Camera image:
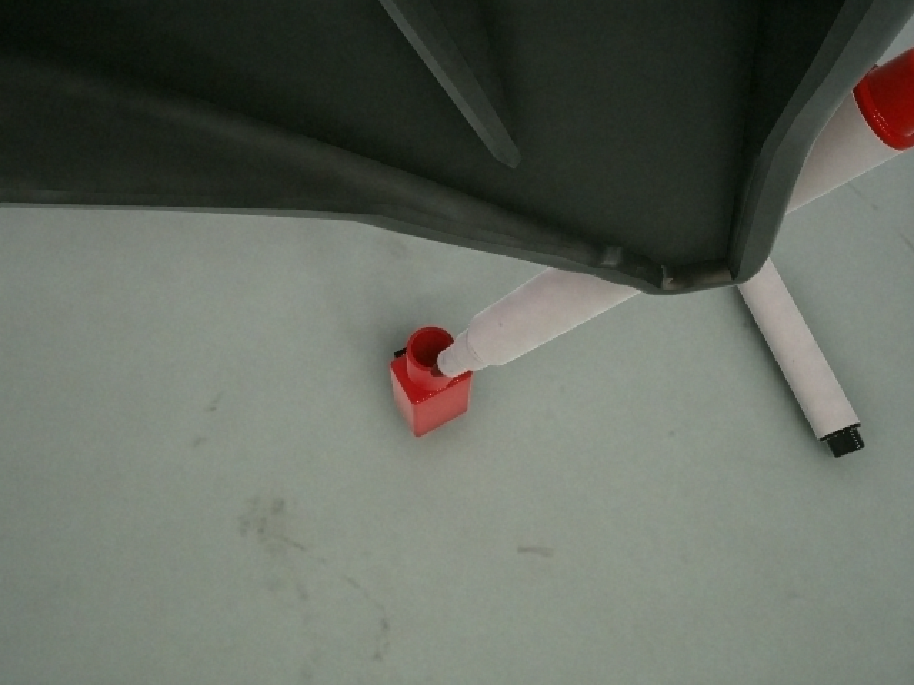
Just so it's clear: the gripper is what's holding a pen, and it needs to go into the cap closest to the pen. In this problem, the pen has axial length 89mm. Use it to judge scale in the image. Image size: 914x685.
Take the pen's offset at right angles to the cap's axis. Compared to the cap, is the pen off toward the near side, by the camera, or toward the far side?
Toward the near side, 6.2 mm.

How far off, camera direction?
6.2 mm too close to the camera.

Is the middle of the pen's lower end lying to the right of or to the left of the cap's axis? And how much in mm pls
right, 0.5 mm

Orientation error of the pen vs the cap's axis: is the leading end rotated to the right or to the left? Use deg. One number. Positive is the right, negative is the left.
-30
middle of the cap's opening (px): (431, 348)
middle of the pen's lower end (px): (433, 373)
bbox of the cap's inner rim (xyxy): [411, 330, 451, 367]
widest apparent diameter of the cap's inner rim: 40 px
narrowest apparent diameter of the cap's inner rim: 37 px
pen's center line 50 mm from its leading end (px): (630, 256)
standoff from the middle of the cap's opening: 3.6 mm
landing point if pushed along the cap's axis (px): (433, 380)
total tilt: 30°
